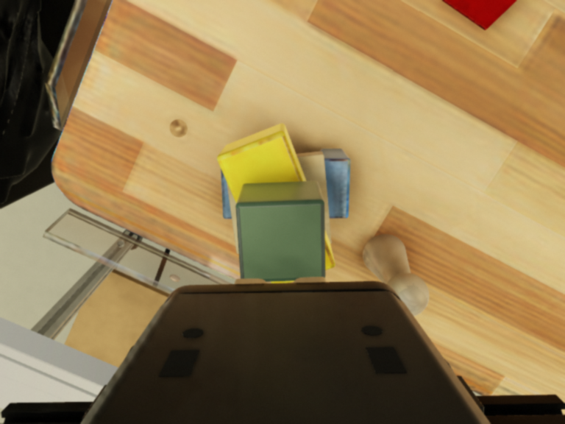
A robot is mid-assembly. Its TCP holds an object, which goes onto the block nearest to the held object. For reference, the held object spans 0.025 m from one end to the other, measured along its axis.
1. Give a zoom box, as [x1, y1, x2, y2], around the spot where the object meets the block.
[140, 140, 370, 370]
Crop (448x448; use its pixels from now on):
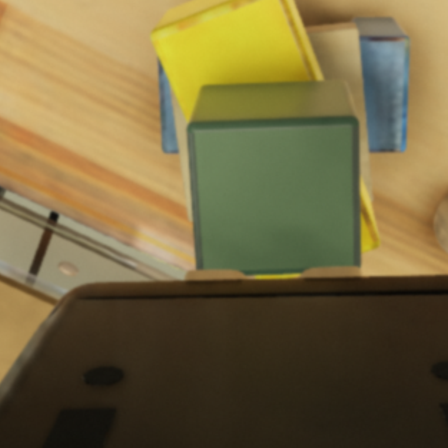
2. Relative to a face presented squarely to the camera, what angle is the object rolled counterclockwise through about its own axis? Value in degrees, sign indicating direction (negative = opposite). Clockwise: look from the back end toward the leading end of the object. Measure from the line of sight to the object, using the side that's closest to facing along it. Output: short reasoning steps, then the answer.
Across its leading end, its midline runs from [189, 344] to [361, 340]
Square to the camera, that would run from [188, 343] to [361, 342]
So it's rolled about 1° counterclockwise
Answer: +1
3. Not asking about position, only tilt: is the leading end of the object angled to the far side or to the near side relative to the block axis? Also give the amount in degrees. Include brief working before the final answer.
If it were straight, the object would be seen about 29° from end-on
It's seen about 34° from end-on
Its back end leans 34 - 29 = 5° to the far side, so its leading end points to the near side
Answer: 5 deg to the near side
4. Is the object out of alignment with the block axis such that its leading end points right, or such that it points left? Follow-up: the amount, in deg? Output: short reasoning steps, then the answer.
Leading end at [275, 342]
10 mm back along its center line: [275, 385]
If it were straight, that would be at [274, 380]
The difference has a component of 0.6 px right
At about 7.51 px/mm, that's 0.6 / 7.51 = 0.1 mm
Its back end leans asin(0.1 / 10) = 1° that way, so its leading end points left
Answer: 1 deg left
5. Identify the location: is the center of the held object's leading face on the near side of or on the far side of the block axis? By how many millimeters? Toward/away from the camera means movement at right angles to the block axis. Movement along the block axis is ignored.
9.7 mm to the far side
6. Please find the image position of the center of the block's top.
[275, 201]
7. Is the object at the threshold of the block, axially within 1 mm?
No
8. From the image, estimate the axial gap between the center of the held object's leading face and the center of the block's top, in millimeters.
31.8
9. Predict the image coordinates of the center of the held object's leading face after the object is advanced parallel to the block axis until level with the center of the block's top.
[275, 252]
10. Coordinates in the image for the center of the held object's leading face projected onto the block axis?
[275, 281]
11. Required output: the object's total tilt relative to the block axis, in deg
4
